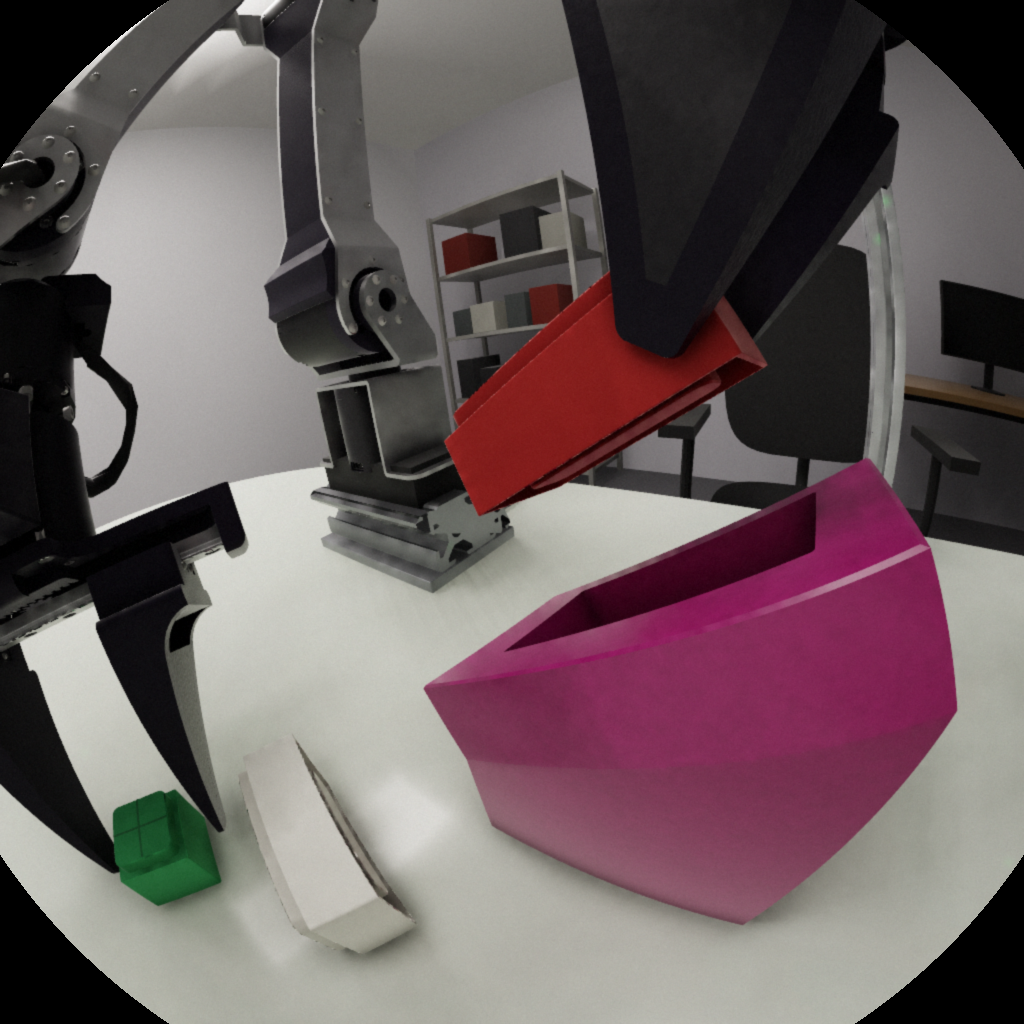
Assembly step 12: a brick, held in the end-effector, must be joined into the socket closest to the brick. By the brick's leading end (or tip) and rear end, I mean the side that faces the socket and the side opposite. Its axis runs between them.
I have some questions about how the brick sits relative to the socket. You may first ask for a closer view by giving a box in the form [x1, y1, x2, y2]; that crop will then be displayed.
[360, 240, 950, 830]
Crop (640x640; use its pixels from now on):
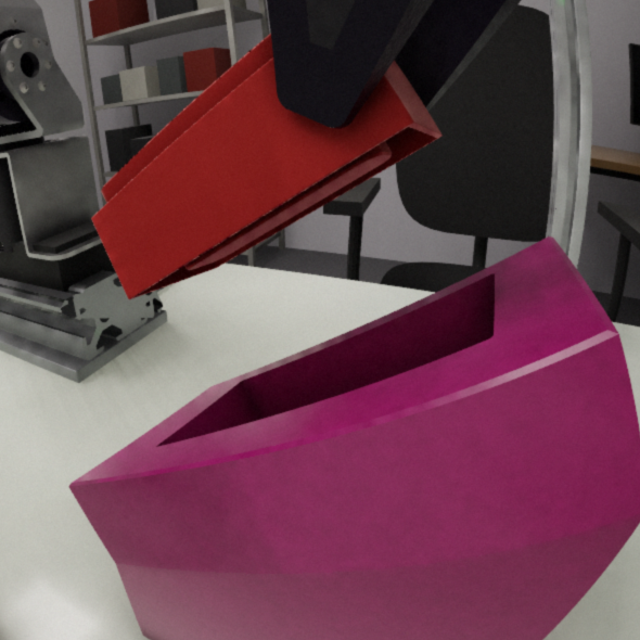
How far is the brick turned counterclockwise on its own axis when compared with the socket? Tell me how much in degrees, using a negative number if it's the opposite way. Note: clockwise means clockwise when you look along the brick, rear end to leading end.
-1
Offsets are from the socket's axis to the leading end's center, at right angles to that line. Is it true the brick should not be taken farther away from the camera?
Yes
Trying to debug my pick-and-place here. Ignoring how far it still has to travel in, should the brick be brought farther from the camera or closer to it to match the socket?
Closer
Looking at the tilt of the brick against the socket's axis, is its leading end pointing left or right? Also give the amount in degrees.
2° left
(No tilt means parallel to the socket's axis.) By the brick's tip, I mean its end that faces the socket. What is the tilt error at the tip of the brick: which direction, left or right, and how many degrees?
Left, 2°
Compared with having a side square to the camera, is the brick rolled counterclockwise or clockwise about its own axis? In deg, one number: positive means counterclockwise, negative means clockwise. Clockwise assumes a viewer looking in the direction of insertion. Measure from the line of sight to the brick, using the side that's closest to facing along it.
-27
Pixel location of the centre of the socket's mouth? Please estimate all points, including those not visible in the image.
[325, 368]
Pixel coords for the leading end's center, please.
[284, 217]
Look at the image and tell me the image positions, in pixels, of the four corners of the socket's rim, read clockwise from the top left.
[154, 447], [241, 380], [494, 272], [493, 337]
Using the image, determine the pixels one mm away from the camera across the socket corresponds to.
1.2
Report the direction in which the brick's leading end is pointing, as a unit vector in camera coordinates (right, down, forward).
[0.43, 0.90, -0.08]
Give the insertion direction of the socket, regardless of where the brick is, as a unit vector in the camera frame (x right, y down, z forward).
[0.47, 0.88, -0.08]
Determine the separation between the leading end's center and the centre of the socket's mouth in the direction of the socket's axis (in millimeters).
27.8
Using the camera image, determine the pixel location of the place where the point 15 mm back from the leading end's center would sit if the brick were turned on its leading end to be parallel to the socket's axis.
[244, 150]
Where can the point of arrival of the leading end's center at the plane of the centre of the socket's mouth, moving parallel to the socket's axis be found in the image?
[353, 349]
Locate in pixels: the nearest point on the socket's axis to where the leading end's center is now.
[253, 232]
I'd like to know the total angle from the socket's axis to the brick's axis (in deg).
2
